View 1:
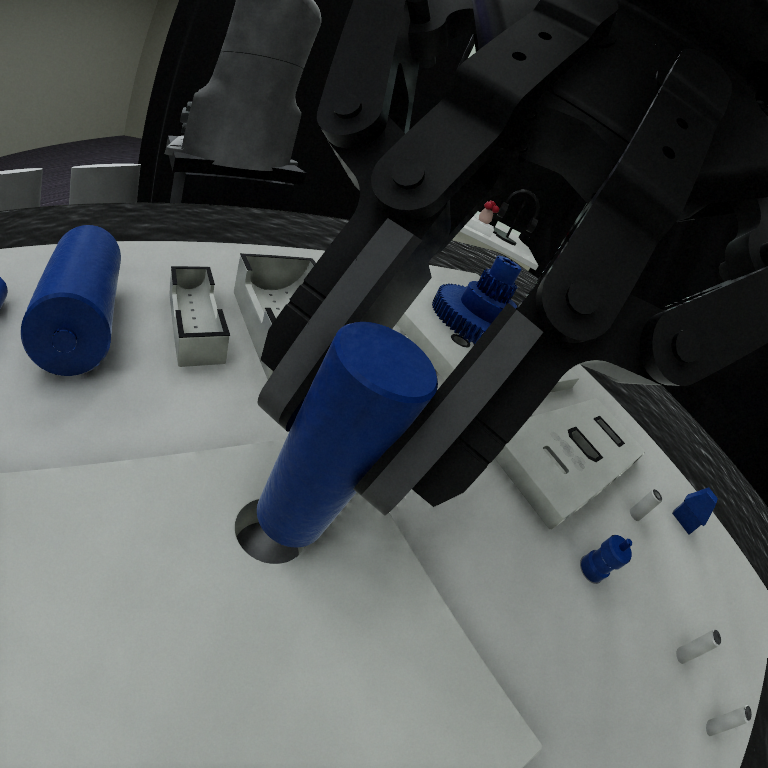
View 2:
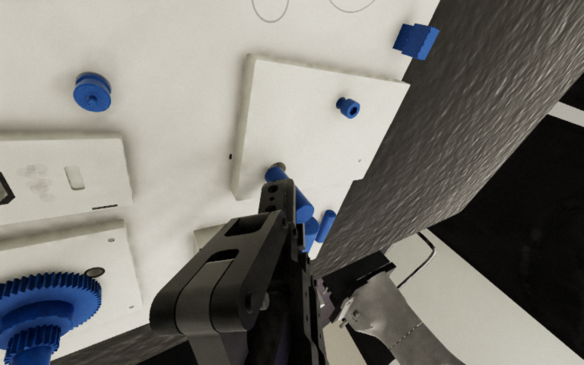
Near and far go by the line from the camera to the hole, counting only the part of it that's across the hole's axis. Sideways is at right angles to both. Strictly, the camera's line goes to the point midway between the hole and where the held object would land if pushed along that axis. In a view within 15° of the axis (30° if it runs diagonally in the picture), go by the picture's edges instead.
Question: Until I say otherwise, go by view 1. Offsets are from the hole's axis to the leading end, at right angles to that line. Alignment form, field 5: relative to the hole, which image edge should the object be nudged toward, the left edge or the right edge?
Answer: Left edge
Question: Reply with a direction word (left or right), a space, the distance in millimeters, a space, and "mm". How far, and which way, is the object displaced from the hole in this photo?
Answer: right 3.2 mm
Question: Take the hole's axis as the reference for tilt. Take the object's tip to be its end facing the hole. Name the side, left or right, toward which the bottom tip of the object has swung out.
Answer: left
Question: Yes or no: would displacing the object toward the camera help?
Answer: Yes
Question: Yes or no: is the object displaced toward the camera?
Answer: No
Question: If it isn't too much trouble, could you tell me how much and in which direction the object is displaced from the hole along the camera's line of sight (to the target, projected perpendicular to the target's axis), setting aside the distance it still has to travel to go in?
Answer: 2.8 mm away from the camera
